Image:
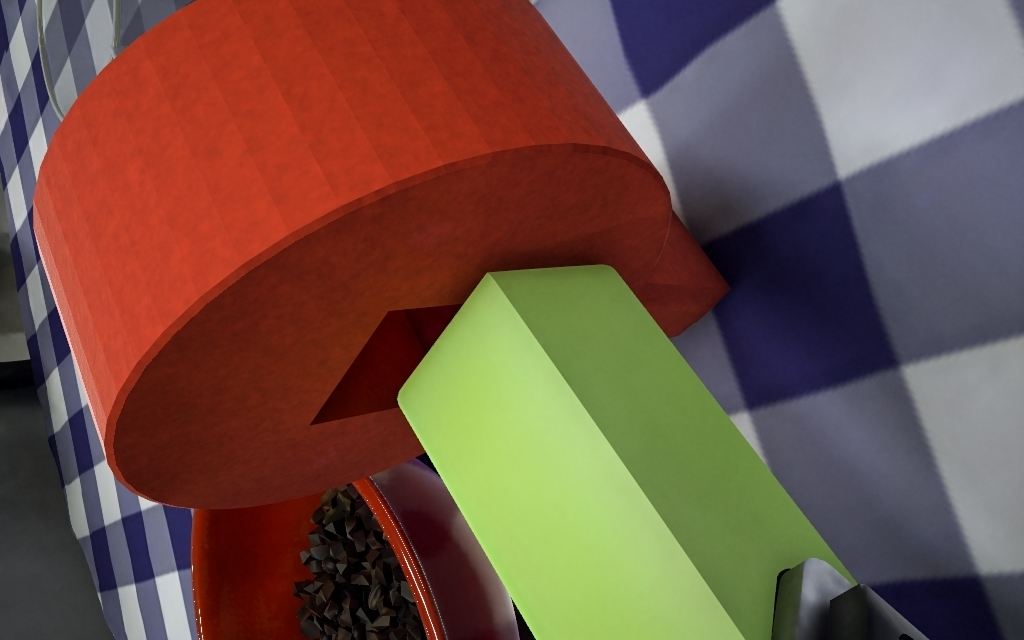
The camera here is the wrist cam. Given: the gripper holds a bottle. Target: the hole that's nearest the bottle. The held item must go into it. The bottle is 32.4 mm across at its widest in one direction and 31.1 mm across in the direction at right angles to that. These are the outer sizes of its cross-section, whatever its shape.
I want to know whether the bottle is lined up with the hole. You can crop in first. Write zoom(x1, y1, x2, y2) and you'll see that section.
zoom(170, 20, 790, 640)
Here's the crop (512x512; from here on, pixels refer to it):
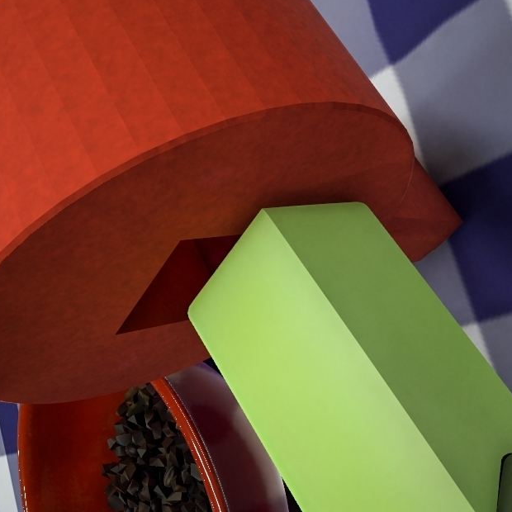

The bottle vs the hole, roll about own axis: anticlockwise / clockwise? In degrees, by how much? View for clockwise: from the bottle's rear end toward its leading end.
3° clockwise

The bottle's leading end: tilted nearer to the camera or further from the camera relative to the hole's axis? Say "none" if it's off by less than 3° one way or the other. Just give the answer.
none

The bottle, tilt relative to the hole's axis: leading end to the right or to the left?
Left

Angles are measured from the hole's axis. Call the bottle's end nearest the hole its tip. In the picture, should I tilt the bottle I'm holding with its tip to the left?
No

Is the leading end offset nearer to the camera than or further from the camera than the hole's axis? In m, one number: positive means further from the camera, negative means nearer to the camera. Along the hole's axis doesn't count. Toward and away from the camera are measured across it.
-0.0012

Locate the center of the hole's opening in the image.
(209, 281)

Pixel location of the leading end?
(272, 249)

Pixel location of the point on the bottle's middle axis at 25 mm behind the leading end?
(338, 346)

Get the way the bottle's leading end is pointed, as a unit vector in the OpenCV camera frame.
[-0.52, -0.76, 0.38]

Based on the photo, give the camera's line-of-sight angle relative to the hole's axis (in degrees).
67

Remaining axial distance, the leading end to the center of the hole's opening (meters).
0.0011 m

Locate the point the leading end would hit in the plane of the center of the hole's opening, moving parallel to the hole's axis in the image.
(269, 245)
